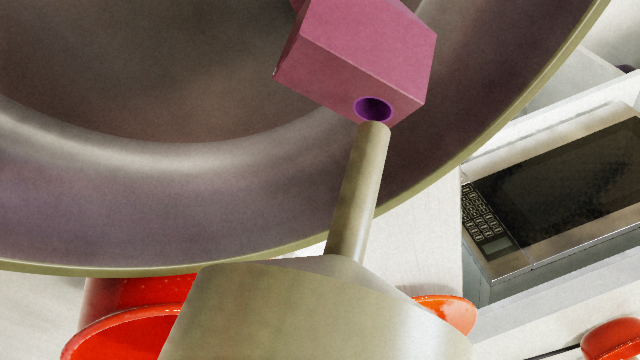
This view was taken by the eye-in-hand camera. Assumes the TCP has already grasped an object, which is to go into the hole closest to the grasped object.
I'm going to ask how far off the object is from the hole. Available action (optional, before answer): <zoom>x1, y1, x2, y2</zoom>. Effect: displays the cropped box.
<zoom>280, 60, 470, 250</zoom>
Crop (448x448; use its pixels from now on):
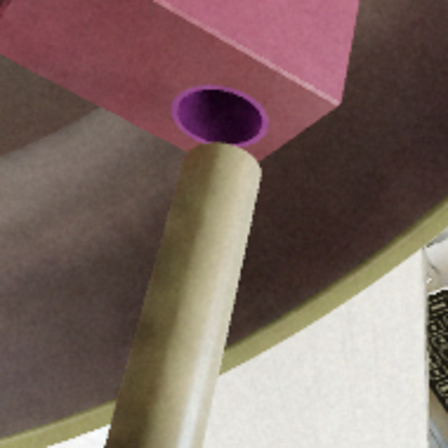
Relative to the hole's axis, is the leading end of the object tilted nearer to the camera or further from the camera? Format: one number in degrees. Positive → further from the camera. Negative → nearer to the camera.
+7
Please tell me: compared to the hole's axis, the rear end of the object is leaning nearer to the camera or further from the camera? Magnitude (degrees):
Nearer, 7 degrees
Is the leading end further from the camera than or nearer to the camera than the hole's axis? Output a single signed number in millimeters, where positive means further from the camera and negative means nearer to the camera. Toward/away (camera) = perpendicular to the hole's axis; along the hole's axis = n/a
-4
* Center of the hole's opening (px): (219, 117)
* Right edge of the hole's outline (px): (261, 127)
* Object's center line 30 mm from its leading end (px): (171, 374)
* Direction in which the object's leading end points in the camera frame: [0.26, -0.81, 0.52]
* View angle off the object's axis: 49 degrees
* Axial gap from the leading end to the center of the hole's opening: 11 mm
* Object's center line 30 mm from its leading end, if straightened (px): (168, 386)
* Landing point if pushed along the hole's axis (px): (237, 103)
